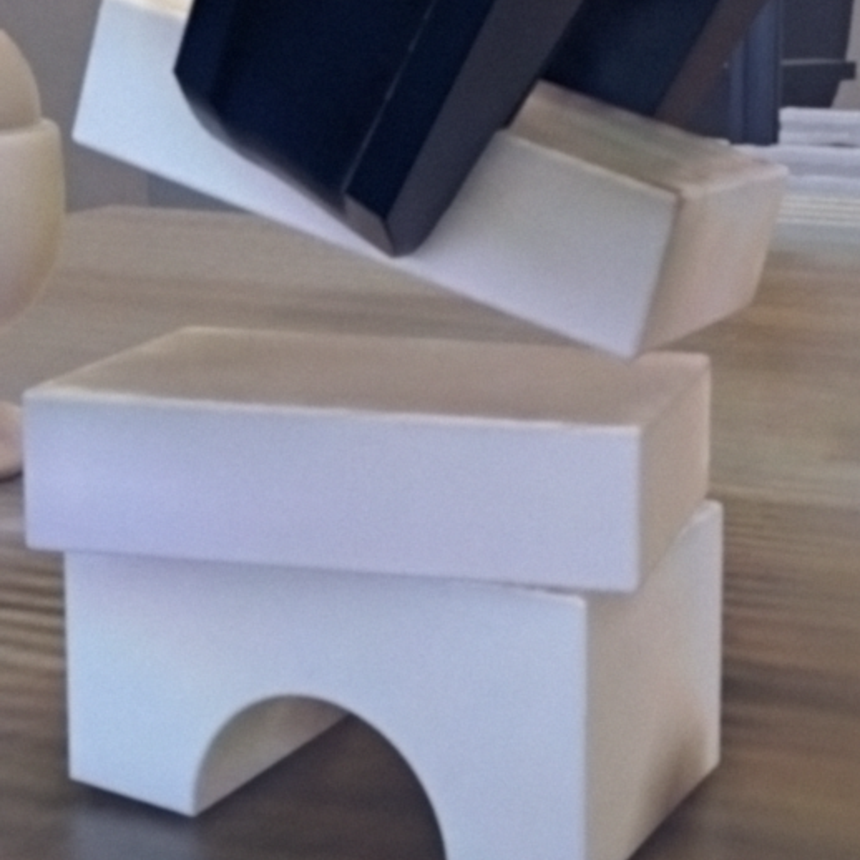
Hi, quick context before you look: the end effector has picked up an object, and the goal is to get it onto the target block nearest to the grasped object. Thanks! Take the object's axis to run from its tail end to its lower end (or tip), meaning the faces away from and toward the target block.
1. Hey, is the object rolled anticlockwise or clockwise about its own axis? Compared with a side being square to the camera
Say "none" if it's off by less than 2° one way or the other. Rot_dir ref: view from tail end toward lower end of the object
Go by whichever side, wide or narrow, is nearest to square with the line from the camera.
clockwise
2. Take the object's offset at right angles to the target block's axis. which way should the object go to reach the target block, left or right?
left
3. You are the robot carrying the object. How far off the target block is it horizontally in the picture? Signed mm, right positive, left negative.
+3 mm
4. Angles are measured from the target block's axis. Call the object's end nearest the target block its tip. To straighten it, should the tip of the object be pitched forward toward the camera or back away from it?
The tip should be pitched forward toward the camera.
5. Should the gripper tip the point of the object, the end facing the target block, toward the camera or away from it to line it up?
Toward the camera
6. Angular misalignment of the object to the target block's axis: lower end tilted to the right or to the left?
left
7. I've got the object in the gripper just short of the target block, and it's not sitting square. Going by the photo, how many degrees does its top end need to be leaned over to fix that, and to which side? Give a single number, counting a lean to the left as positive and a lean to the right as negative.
14°
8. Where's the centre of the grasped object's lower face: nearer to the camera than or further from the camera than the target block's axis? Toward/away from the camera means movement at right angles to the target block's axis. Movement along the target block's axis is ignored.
nearer
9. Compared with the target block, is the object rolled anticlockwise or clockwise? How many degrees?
10° clockwise
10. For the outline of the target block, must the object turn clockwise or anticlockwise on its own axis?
anticlockwise
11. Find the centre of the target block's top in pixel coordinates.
[387, 370]
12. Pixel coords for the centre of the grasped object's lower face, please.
[423, 228]
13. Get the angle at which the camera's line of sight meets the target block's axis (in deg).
76
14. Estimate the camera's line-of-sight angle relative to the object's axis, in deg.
75
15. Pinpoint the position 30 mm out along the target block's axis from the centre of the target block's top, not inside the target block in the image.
[386, 65]
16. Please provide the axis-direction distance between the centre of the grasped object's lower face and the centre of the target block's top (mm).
15
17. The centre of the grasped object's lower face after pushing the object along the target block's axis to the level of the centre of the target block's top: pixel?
[423, 375]
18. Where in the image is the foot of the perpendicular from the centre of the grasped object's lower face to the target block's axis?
[387, 224]
